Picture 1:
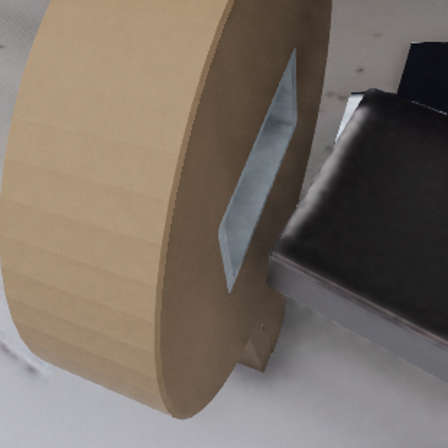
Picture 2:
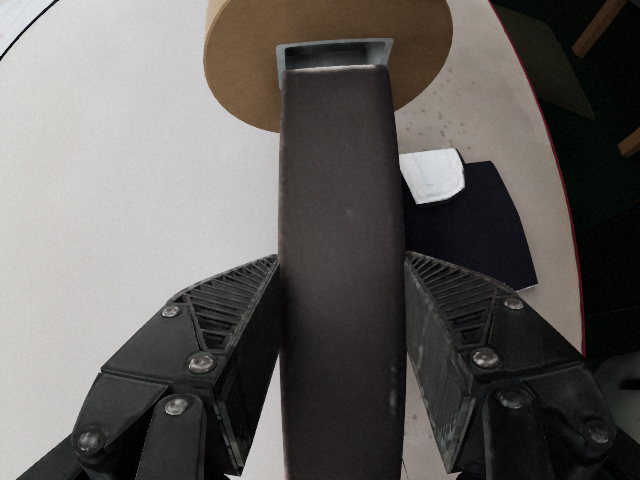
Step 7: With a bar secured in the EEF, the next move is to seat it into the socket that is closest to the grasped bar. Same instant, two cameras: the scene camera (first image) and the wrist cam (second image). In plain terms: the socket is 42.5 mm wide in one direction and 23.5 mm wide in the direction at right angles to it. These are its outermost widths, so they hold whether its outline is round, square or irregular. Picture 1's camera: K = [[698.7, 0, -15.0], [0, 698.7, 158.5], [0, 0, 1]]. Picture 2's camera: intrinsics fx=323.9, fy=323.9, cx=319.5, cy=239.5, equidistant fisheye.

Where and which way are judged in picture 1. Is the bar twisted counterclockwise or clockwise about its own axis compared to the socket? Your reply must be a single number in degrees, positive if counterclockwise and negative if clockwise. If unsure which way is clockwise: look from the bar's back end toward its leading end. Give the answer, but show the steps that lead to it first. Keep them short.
Across its leading end, its midline runs from [264, 271] to [361, 109]
Matched to the socket, that would run from [266, 265] to [358, 117]
So it's rolled about 10° counterclockwise
=> 10

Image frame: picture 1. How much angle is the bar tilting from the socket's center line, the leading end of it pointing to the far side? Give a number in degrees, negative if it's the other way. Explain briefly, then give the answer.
If it were straight, the bar would be seen about 82° from end-on
It's seen about 85° from end-on
Its back end leans 85 - 82 = 3° to the far side, so its leading end points to the near side
=> -3

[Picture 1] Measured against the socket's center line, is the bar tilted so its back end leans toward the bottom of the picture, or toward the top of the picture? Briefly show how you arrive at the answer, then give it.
Leading end at [314, 188]
10 mm back along its center line: [363, 210]
If it were straight, that would be at [368, 200]
The difference has a component of 11.3 px toward the bottom of the picture
At about 5.02 px/mm, that's 11.3 / 5.02 = 2.3 mm
Its back end leans asin(2.3 / 10) = 13° that way, so its leading end points toward the top of the picture
=> Down

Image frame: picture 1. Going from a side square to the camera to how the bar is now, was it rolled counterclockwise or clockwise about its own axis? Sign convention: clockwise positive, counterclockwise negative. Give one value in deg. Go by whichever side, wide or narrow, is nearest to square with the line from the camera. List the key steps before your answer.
Across its leading end, its midline runs from [264, 271] to [361, 109]
Square to the camera, that would run from [267, 275] to [363, 97]
So it's rolled about 22° clockwise
=> 22

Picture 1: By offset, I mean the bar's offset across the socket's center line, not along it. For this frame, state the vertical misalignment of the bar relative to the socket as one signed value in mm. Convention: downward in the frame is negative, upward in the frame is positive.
-1.4 mm

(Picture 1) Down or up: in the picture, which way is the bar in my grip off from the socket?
down

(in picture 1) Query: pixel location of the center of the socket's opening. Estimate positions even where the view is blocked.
[262, 170]

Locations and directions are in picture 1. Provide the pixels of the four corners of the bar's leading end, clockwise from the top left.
[369, 83], [354, 132], [263, 285], [266, 255]

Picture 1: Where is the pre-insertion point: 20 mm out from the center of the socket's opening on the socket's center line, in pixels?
[364, 192]

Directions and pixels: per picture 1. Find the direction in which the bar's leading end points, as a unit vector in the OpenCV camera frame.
[-0.76, -0.43, 0.48]

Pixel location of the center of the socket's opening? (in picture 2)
[334, 63]

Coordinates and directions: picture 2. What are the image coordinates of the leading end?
[336, 80]

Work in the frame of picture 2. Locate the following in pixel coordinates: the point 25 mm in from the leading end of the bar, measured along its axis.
[338, 133]

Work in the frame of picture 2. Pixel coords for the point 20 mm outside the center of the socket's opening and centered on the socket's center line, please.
[345, 95]

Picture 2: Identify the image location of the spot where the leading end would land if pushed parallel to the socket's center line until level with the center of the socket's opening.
[330, 63]

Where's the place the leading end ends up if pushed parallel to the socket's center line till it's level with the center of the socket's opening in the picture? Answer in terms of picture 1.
[260, 176]
